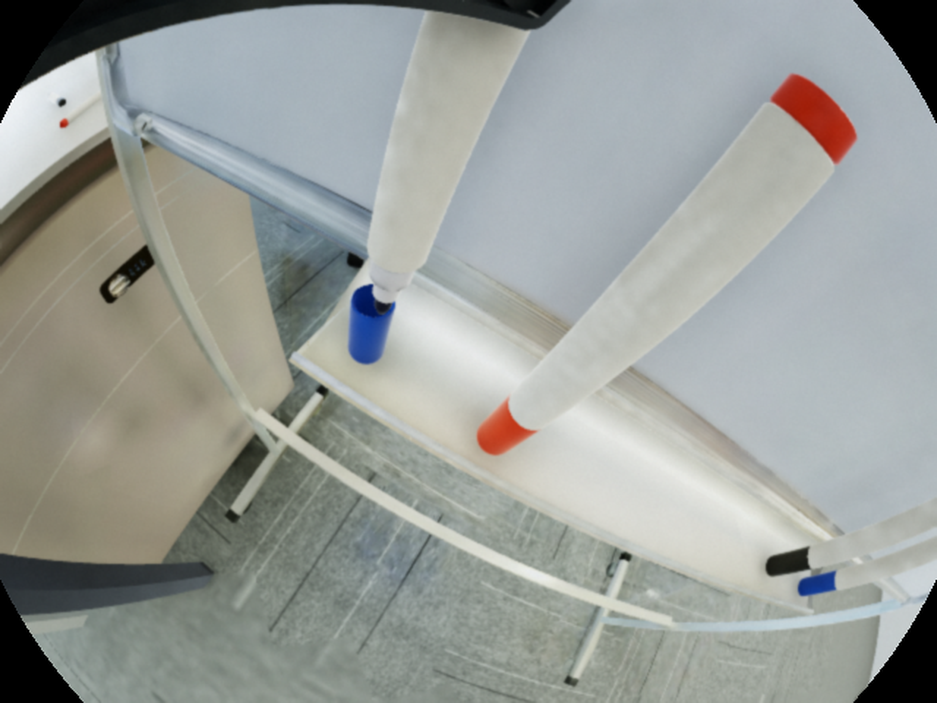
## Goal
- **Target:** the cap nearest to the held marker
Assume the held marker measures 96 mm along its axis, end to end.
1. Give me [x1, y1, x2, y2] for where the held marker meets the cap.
[280, 160, 500, 380]
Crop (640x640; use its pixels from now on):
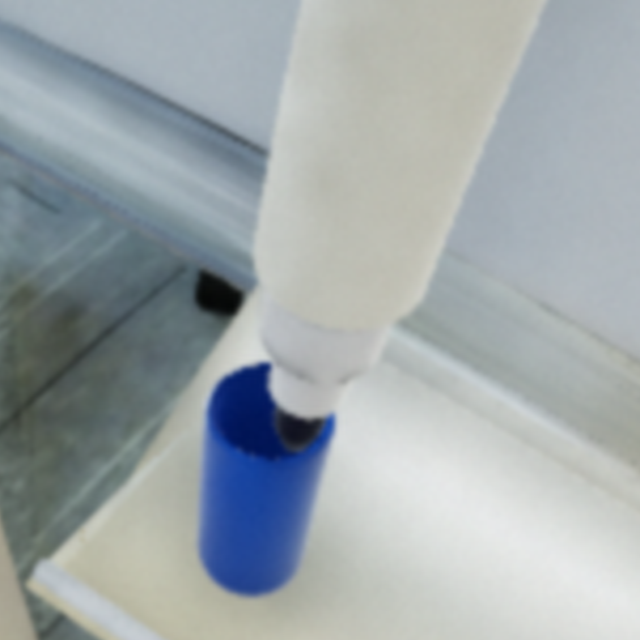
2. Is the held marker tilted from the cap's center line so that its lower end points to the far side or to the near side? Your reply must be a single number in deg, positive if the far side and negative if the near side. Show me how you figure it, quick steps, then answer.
Lower end at [293, 444]
30 mm back along its center line: [375, 143]
If it were straight, that would be at [356, 125]
The difference has a component of 13.9 px to the near side
At about 11.0 px/mm, that's 13.9 / 11.0 = 1.3 mm
Its back end leans asin(1.3 / 30) = 2° that way, so its lower end points to the far side
So: 2
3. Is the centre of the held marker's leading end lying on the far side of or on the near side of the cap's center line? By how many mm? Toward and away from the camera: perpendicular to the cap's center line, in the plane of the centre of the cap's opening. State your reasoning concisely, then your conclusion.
Lower end at [293, 444], cap at [270, 411]
Gap along the axis ≈ 2.0 mm
Pushed straight in, it lands at [290, 459]
Its miss has a component of 44.5 px to the near side
Scale that way ≈ 10.33 px/mm
Offset = 44.5 / 10.33 = 4.3 mm
So: Near side, 4.3 mm
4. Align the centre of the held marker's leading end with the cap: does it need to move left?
Yes
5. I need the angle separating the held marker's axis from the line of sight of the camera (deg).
34 degrees
